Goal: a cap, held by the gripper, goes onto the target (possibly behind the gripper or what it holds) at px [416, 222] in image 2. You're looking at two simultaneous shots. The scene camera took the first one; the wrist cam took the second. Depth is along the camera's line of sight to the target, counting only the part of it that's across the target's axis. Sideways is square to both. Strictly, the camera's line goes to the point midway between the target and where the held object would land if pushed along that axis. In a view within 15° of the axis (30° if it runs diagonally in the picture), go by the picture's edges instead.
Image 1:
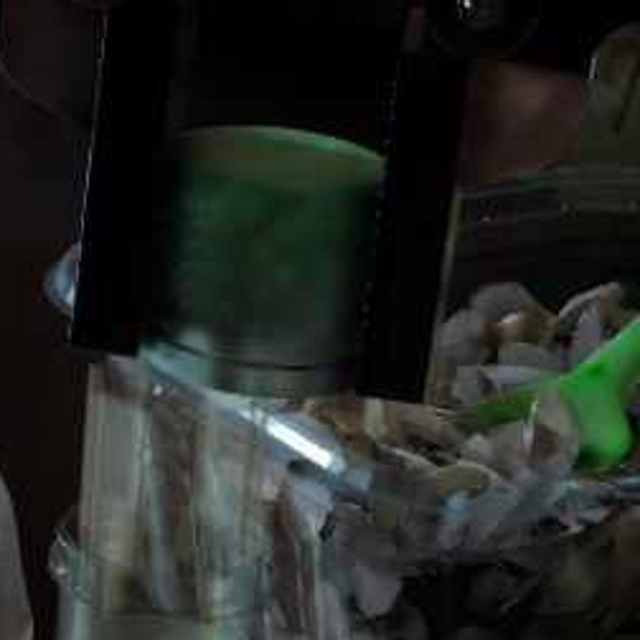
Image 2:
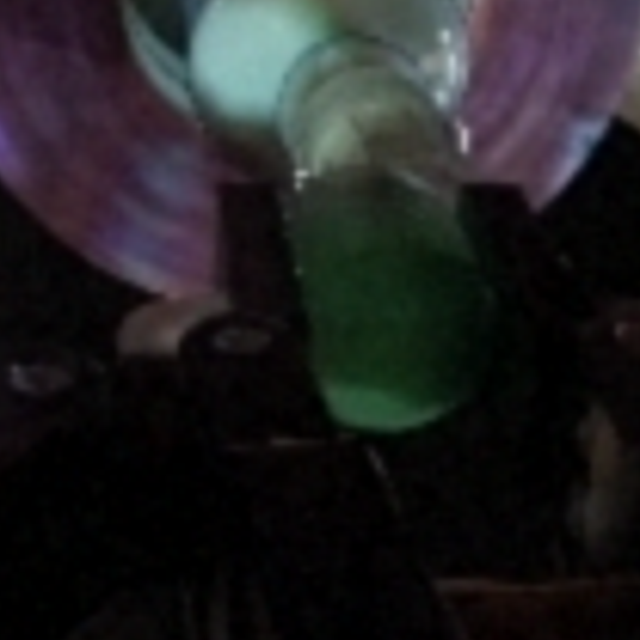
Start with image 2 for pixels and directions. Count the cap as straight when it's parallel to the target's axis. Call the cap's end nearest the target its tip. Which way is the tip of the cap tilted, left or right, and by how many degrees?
Right, 2 degrees
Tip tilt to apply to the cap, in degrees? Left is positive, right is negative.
+2°
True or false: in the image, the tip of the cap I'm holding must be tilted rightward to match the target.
False
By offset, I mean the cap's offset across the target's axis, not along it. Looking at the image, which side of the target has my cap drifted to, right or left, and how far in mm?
Left, 8 mm
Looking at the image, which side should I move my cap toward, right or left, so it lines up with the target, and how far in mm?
Right, 8 mm
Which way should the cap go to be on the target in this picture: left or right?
right
